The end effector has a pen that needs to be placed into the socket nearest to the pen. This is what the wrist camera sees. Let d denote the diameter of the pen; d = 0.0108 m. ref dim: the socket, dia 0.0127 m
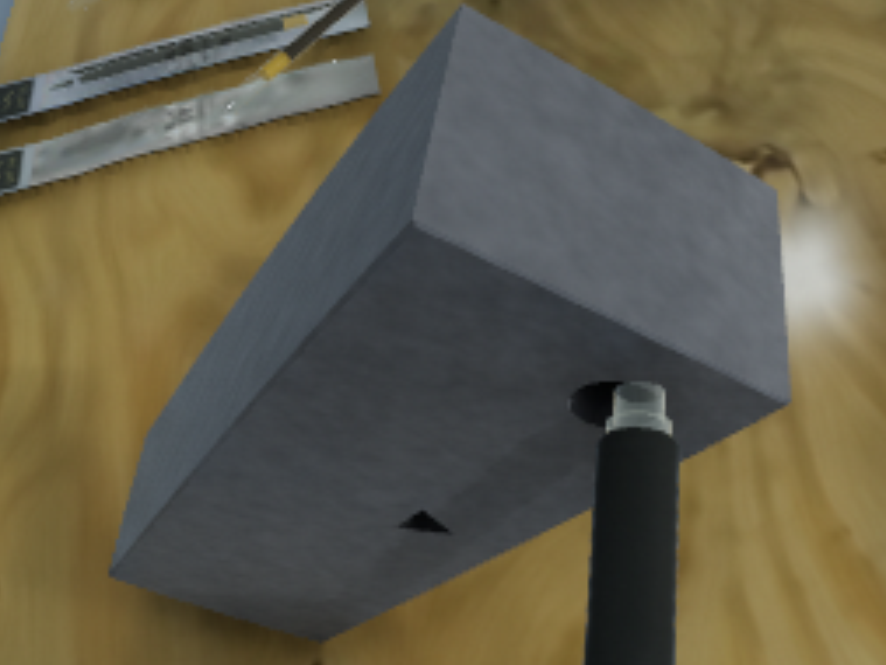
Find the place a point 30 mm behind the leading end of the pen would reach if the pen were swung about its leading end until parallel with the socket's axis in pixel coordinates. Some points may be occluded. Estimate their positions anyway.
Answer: [631, 610]
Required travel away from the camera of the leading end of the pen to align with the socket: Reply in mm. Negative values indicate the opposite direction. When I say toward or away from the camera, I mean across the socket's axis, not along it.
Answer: 6.5
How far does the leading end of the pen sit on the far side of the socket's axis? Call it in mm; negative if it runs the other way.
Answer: -6.5
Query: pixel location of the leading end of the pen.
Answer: [640, 392]
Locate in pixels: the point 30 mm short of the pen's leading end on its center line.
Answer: [631, 618]
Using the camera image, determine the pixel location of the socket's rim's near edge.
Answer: [615, 381]
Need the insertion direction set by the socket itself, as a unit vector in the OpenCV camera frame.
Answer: [0.06, -0.84, 0.54]
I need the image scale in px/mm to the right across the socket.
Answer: 7.3
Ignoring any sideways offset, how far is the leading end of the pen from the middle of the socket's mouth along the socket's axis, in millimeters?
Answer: 1.6 mm
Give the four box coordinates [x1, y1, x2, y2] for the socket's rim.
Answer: [568, 381, 661, 428]
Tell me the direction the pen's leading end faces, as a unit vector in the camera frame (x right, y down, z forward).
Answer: [0.05, -0.90, 0.44]
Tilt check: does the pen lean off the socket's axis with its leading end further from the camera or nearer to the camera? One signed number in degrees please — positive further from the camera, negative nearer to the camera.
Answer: -7
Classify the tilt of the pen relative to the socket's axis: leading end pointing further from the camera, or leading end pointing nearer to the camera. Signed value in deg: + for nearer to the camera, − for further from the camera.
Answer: 7
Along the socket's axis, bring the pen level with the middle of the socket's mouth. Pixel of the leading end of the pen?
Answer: [640, 381]
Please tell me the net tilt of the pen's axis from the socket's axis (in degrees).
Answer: 7°
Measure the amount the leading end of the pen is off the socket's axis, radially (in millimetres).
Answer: 7.3 mm
